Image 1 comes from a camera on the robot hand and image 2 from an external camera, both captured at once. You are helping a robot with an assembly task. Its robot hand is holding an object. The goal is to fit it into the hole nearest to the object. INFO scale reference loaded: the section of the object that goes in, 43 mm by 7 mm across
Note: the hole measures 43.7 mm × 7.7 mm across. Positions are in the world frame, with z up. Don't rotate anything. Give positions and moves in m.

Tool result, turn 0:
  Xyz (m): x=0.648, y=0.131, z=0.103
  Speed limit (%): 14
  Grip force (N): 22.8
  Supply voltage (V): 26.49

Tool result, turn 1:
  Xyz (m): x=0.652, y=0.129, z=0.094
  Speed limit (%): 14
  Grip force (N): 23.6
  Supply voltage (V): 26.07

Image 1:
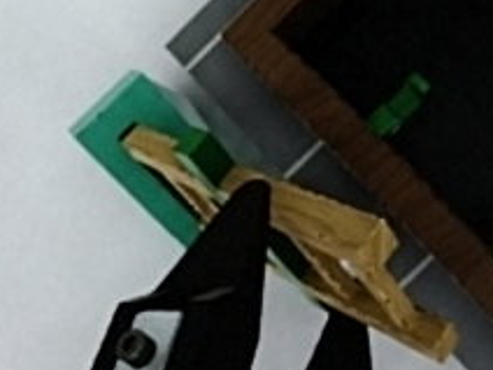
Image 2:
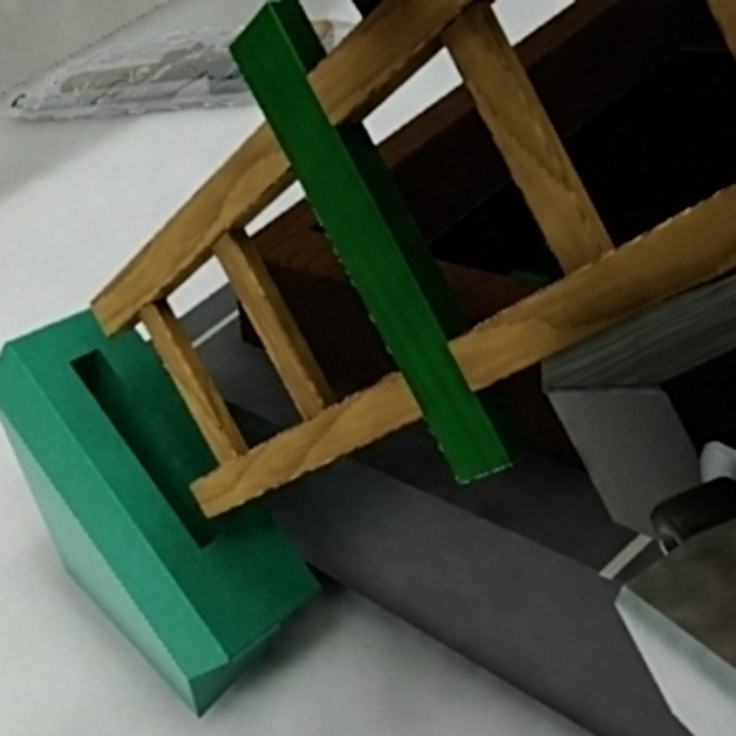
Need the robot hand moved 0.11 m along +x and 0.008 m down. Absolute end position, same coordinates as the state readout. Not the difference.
x=0.762, y=0.129, z=0.086

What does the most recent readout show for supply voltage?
26.07 V

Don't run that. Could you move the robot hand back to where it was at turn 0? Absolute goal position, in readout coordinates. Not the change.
x=0.648, y=0.131, z=0.103
